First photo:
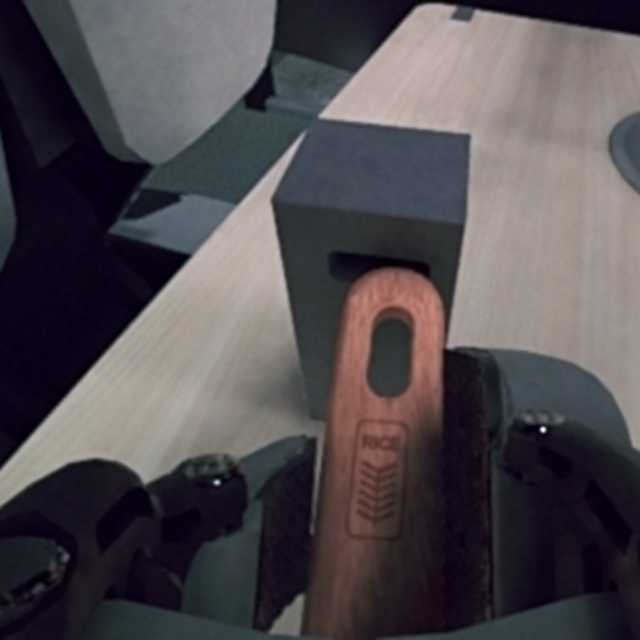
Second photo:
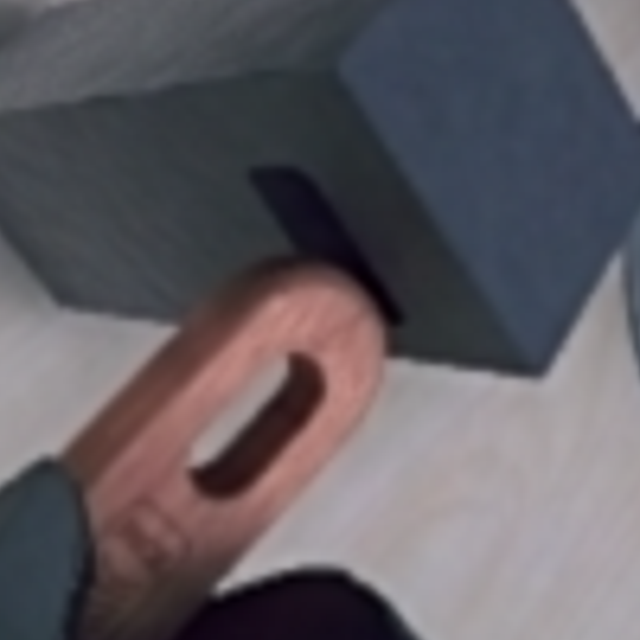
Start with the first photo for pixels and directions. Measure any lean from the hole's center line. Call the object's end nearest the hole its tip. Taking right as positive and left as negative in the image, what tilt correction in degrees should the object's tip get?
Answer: 7°
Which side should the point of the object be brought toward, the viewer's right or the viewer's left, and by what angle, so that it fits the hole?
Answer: The viewer's right, 7°
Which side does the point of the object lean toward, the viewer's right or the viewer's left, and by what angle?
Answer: The viewer's left, 7°
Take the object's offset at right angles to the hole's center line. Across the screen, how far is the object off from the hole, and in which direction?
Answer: 4.5 mm to the right
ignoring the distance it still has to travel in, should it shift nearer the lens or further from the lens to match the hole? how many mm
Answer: further from the lens, 3.5 mm
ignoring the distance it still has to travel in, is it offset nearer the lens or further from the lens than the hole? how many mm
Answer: nearer the lens, 3.5 mm
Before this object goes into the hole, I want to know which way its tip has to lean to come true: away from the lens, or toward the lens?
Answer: Away from the lens
